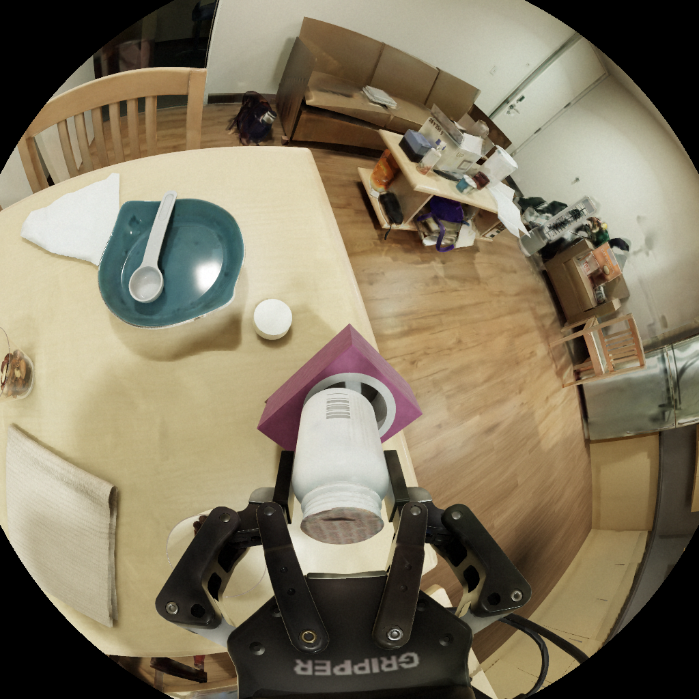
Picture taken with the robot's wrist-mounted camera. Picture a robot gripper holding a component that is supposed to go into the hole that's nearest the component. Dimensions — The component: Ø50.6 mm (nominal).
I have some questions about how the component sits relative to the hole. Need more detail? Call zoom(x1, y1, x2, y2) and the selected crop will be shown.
zoom(250, 360, 460, 570)
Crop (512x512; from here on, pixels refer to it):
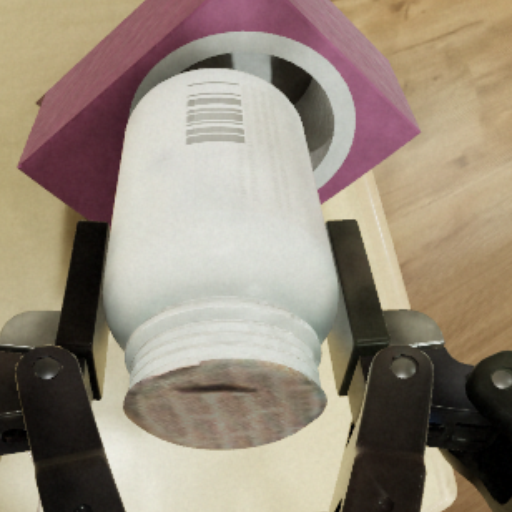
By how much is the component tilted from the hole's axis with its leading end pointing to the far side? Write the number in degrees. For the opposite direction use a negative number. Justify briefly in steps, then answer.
Leading end at x=214, y=139
50 mm back along its center line: x=219, y=270
If it were straight, that would be at x=215, y=269
The difference has a component of 0.9 px to the far side
At about 2.88 px/mm, that's 0.9 / 2.88 = 0.3 mm
Its tail end leans asin(0.3 / 50) = 0° that way
Final answer: 0
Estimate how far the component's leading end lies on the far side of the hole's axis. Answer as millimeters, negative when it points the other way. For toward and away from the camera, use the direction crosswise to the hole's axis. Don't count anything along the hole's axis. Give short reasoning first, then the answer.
Leading end at x=214, y=139, hole at x=242, y=132
Gap along the axis ≈ 2.8 mm
Pushed straight in, it lands at x=214, y=133
Its miss has a component of 0.3 px to the far side
Scale that way ≈ 2.77 px/mm
Offset = 0.3 / 2.77 = 0.1 mm
Final answer: 0.1
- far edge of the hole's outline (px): x=244, y=200
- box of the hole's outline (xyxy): [149, 52, 333, 200]
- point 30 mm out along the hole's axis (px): x=247, y=201
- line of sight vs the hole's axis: 36°
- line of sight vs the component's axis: 37°
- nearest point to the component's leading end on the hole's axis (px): x=243, y=138
